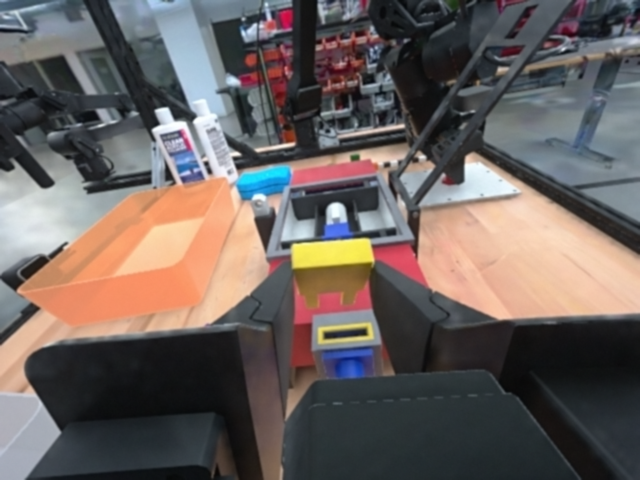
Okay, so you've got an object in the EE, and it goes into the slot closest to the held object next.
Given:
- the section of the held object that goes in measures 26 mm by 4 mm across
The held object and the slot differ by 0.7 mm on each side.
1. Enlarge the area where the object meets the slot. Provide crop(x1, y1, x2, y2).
crop(170, 110, 430, 370)
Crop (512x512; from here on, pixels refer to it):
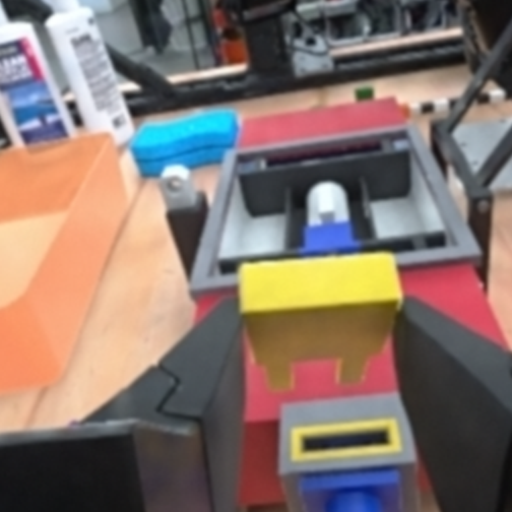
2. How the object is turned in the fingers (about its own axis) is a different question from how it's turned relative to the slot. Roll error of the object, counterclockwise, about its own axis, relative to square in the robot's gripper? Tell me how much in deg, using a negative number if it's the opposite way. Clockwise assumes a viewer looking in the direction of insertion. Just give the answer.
2
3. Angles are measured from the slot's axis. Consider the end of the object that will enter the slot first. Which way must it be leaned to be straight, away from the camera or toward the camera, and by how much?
Toward the camera, 24°
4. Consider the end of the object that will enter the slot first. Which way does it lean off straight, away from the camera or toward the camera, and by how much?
Away from the camera, 24°
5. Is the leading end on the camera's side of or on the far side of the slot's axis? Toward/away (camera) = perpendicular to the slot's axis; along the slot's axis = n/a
Camera's side
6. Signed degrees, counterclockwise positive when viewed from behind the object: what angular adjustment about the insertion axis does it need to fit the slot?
-3
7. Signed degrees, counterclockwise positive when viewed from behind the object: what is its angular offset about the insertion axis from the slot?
+3
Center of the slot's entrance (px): (344, 439)
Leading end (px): (314, 385)
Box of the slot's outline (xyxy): [300, 426, 391, 452]
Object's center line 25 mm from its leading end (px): (316, 352)
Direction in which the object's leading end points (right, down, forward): [0.02, 0.53, 0.85]
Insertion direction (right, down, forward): [0.16, 0.81, 0.56]
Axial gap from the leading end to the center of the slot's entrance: 28.7 mm
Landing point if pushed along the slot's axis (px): (327, 446)
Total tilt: 25°
